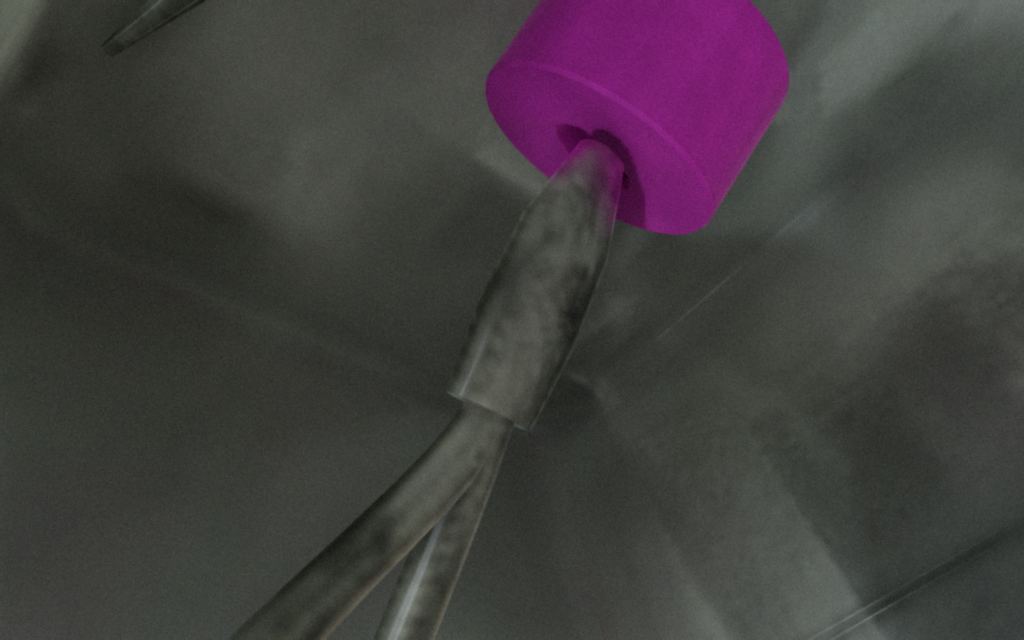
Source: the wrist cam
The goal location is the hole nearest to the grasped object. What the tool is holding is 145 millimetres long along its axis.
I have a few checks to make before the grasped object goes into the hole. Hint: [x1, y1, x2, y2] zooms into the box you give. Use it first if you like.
[330, 0, 830, 500]
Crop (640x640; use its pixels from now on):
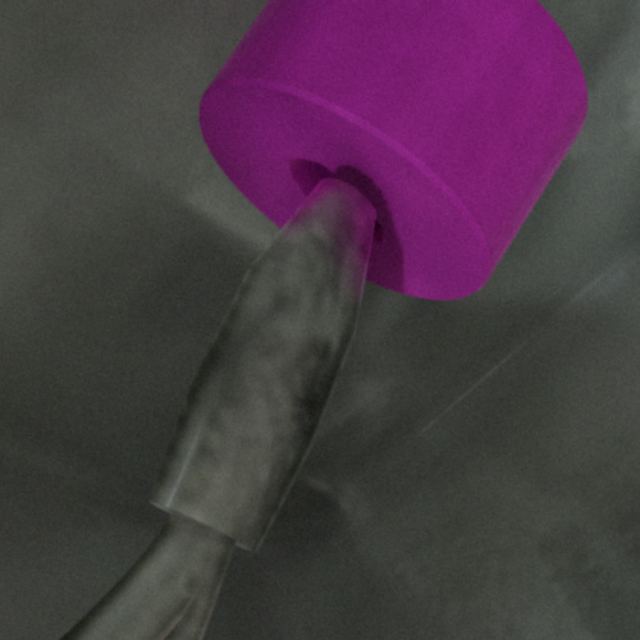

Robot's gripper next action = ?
Swing the grasped object's rear end 9.0° left and 2.6° away from the camera, pivoting on its leading end. Shift the grasped object 0.8 mm left and 9.6 mm away from the camera. Then guide it straight in.

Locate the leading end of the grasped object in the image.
x=349, y=198

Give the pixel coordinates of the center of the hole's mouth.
x=336, y=202

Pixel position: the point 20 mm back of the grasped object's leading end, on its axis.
x=267, y=383

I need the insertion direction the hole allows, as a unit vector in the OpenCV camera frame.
[0.54, -0.83, 0.15]

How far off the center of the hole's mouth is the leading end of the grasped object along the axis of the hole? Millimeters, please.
2.9 mm

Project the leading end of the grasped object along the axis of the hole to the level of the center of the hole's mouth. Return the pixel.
x=364, y=175

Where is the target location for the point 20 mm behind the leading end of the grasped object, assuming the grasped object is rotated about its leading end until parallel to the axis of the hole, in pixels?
x=236, y=368
